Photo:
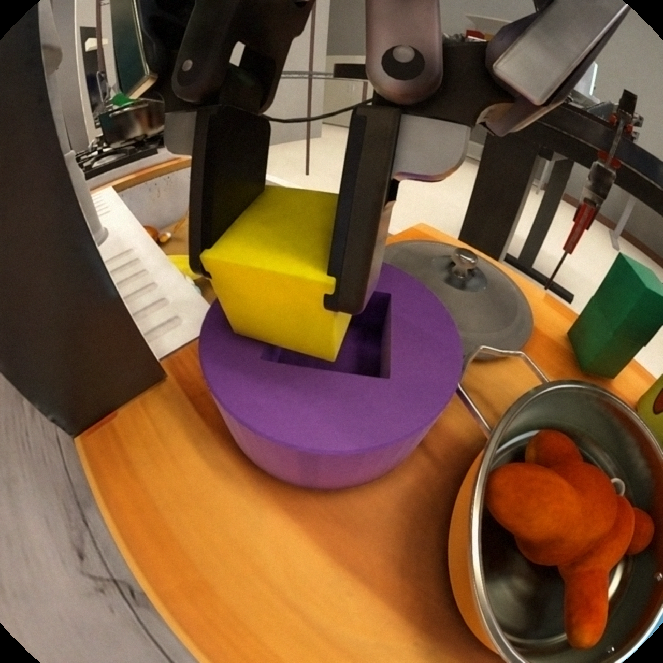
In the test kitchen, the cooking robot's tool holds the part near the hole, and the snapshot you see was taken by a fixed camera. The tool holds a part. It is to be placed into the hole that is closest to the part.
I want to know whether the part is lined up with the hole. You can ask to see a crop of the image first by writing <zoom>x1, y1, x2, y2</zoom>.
<zoom>100, 120, 480, 500</zoom>
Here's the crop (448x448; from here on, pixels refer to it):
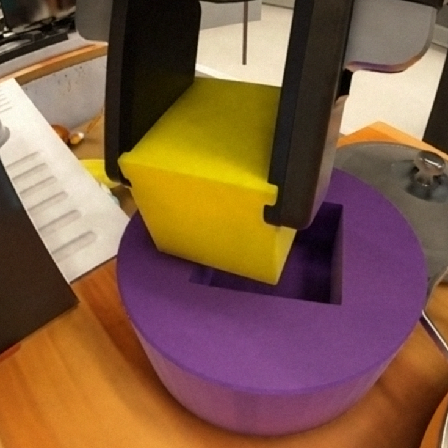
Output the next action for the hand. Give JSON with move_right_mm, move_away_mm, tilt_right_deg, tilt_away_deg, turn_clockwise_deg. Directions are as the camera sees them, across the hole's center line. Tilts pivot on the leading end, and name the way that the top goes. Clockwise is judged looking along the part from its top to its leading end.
{"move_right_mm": 9.1, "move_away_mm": -3.3, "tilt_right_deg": 4, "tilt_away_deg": 10, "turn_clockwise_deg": -10}
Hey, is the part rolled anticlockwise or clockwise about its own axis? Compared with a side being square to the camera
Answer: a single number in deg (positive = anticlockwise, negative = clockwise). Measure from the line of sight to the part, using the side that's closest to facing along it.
-28
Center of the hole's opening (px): [275, 238]
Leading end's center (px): [238, 217]
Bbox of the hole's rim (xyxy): [188, 188, 343, 306]
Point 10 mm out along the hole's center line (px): [278, 206]
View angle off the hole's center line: 45 deg
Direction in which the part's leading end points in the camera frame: [0.01, 0.55, 0.84]
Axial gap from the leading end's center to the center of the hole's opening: 3.4 mm
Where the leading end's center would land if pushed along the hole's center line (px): [238, 227]
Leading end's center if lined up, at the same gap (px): [276, 228]
